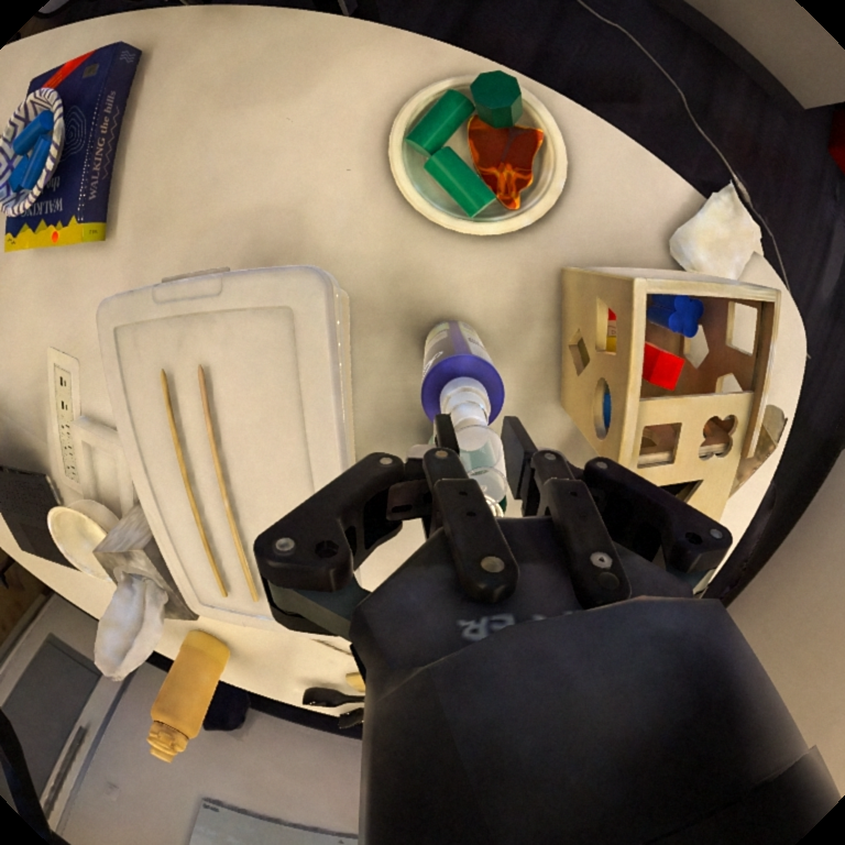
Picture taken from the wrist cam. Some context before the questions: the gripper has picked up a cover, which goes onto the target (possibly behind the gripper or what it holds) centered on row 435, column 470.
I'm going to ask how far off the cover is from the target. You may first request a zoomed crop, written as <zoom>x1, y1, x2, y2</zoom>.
<zoom>400, 400, 520, 520</zoom>
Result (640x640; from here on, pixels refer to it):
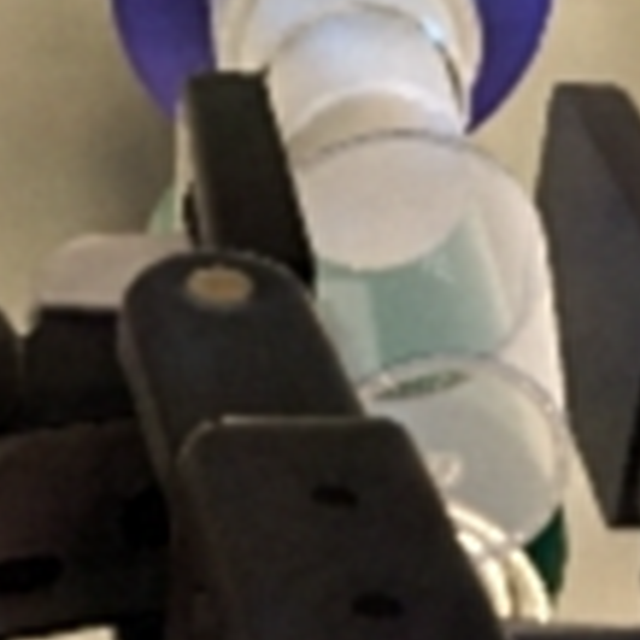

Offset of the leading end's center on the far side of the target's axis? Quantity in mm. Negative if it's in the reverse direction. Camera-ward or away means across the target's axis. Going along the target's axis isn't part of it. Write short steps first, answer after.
Leading end at (393, 267), target at (376, 184)
Gap along the axis ≈ 10.1 mm
Pushed straight on, it lands at (383, 213)
Its miss has a component of 29.6 px farther from the camera
Scale that way ≈ 10.1 px/mm
Offset = 29.6 / 10.1 = 2.9 mm
=> 2.9

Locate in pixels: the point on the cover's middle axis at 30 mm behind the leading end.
(440, 460)

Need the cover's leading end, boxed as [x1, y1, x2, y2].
[241, 127, 544, 398]

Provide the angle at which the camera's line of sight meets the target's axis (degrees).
27°

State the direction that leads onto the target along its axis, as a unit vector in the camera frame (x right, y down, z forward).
[0.03, -0.41, 0.91]

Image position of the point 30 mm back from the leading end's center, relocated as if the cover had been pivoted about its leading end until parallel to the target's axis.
(431, 465)

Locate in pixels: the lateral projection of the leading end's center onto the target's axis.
(386, 237)
